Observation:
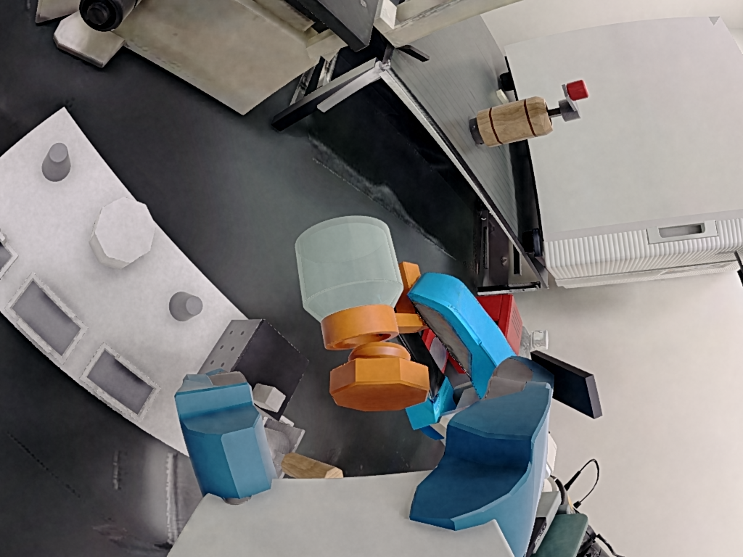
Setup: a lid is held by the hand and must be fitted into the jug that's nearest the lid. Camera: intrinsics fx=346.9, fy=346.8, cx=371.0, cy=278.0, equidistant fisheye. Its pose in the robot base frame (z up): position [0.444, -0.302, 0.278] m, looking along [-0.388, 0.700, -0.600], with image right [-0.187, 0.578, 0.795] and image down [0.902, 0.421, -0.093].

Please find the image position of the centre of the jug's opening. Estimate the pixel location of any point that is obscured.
(362, 341)
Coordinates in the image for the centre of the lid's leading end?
(379, 354)
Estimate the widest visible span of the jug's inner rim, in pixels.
59
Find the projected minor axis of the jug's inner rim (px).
10
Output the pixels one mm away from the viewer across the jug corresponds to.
0.3
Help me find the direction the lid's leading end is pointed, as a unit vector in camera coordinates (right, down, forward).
[-0.01, -0.80, 0.60]
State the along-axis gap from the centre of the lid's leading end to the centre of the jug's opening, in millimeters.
10.1
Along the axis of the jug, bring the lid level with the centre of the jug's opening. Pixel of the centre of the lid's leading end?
(375, 334)
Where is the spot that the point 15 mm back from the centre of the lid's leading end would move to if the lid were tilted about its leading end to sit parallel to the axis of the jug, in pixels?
(385, 384)
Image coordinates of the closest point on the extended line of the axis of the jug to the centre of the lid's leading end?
(366, 359)
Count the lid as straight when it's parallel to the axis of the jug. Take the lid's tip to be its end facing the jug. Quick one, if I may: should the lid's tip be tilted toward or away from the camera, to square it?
Toward
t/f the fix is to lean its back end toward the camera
false
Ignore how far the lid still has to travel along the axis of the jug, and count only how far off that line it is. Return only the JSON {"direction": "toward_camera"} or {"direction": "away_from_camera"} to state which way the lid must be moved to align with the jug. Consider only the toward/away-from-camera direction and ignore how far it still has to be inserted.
{"direction": "away_from_camera"}
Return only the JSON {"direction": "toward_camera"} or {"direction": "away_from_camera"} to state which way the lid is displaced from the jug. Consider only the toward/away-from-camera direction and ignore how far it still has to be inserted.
{"direction": "toward_camera"}
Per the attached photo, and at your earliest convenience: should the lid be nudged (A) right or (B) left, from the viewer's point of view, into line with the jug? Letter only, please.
B
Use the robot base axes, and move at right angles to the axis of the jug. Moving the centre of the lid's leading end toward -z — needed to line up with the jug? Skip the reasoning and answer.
yes
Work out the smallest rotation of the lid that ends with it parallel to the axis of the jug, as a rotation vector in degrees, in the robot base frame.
[-6, 1, 20]
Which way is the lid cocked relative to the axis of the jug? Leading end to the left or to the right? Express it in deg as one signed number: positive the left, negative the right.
-10
